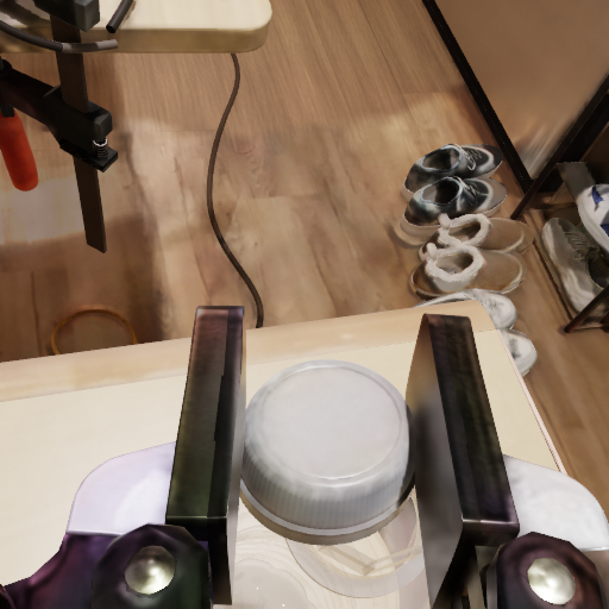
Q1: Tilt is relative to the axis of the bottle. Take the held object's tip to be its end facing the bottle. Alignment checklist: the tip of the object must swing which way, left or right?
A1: left
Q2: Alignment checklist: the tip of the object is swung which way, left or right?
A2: right
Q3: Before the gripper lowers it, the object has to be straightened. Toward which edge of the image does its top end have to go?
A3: Right
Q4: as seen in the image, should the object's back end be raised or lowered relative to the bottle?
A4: it should be lowered.
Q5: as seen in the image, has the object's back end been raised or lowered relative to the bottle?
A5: it's been raised.
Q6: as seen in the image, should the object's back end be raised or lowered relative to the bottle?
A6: it should be lowered.
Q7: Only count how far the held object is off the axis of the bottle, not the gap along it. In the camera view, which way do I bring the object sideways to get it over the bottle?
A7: To the right
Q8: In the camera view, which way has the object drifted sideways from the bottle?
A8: To the left
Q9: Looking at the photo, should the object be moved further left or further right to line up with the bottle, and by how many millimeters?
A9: Further right, 12.9 mm
